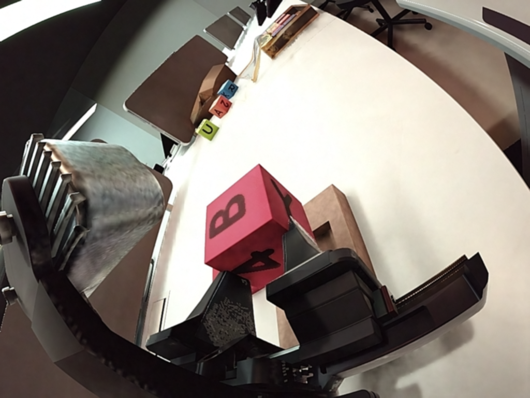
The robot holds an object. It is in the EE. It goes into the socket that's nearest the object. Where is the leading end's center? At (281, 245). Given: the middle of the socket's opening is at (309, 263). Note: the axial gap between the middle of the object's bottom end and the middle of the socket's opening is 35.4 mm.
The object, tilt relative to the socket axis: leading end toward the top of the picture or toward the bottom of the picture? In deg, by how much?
down, 6°

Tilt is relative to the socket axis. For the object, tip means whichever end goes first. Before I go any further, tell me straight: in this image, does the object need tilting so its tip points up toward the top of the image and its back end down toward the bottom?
Yes

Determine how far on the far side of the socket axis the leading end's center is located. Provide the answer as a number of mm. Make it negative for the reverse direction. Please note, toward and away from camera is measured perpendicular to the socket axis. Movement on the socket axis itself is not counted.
-0.1

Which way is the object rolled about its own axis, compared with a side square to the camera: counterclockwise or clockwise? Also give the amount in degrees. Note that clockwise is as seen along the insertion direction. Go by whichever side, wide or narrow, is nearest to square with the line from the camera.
clockwise, 33°

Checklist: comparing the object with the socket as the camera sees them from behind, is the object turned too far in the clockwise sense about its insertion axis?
No

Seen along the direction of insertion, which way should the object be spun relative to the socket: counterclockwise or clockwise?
It should be spun clockwise.

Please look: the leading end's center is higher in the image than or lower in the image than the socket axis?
higher

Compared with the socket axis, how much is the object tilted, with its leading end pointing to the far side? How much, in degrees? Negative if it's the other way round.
5

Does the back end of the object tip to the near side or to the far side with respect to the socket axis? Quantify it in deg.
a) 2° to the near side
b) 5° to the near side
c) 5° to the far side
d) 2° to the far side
b
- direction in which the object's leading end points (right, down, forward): [0.64, 0.52, 0.57]
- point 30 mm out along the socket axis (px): (284, 252)
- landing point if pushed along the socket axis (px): (312, 258)
